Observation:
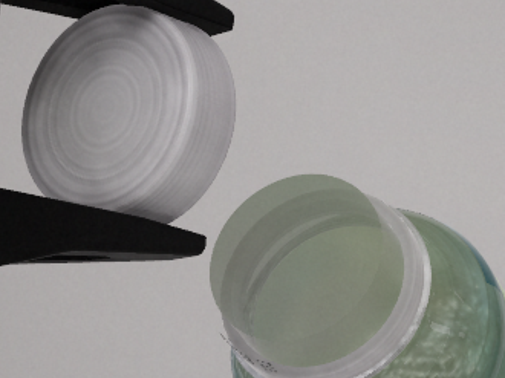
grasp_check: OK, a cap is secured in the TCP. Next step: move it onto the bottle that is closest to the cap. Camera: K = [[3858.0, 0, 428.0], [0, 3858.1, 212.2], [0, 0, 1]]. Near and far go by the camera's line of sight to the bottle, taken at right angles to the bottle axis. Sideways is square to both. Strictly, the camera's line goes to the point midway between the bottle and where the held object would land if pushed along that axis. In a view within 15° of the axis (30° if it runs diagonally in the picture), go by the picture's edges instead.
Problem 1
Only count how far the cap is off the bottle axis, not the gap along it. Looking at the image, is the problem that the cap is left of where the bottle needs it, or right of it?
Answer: It's left of it.
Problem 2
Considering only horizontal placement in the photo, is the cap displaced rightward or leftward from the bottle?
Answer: It's displaced leftward.
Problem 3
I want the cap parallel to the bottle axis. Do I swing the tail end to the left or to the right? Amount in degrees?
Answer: Right, 18°
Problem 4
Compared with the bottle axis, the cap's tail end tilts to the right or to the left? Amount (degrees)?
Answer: Left, 18°
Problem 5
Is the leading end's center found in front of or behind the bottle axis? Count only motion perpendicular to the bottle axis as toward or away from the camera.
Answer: Behind
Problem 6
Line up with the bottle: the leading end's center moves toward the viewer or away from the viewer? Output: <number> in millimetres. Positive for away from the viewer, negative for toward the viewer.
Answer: -23.2
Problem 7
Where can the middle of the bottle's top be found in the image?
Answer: (295, 256)
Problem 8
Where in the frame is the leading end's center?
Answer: (148, 126)
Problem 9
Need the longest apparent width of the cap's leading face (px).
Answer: 221 px
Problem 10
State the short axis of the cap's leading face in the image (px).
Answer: 165 px
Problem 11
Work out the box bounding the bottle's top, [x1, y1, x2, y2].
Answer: [208, 173, 383, 341]
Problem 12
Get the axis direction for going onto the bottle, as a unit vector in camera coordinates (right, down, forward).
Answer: [0.34, 0.45, 0.83]
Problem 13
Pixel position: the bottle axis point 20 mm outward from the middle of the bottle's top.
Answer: (254, 208)
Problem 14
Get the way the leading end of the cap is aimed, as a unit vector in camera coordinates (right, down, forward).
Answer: [0.56, 0.23, 0.80]
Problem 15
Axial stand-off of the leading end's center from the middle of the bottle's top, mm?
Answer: 28.7 mm
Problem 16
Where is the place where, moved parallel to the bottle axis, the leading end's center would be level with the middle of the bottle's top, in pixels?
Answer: (209, 197)
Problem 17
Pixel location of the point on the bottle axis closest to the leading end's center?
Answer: (235, 186)
